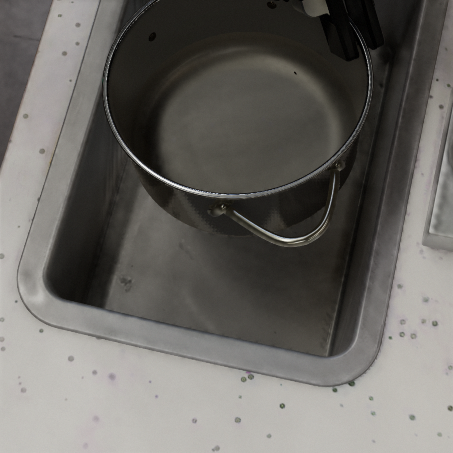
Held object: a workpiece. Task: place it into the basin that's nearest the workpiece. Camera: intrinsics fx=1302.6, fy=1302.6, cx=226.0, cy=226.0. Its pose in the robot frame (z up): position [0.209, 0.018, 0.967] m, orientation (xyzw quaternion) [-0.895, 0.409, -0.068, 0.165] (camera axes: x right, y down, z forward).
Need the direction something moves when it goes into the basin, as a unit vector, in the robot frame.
[0.00, 0.00, -1.00]
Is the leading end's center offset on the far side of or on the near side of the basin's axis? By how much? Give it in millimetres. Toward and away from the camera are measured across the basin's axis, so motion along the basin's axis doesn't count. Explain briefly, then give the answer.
Leading end at (244, 142), basin at (242, 128)
Gap along the axis ≈ 7.0 mm
Pushed straight in, it lands at (244, 147)
Its miss has a component of 19.8 px to the near side
Scale that way ≈ 1.73 px/mm
Offset = 19.8 / 1.73 = 11.4 mm
Answer: Near side, 11.4 mm
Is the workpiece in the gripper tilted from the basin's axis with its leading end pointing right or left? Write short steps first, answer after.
Leading end at (244, 142)
50 mm back along its center line: (238, 91)
If it were straight, that would be at (245, 99)
The difference has a component of 6.1 px left
At about 2.06 px/mm, that's 6.1 / 2.06 = 3.0 mm
Its top leans asin(3.0 / 50) = 3° that way, so its leading end points right
Answer: Right
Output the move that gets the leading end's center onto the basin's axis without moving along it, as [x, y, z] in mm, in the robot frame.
[7.7, 8.5, 0.0]
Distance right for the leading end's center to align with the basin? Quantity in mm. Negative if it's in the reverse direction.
-1.4
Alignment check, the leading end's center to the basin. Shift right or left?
Left
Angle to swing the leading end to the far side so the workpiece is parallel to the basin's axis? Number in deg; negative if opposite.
5
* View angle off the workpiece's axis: 30 degrees
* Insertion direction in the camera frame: [0.01, 0.35, 0.94]
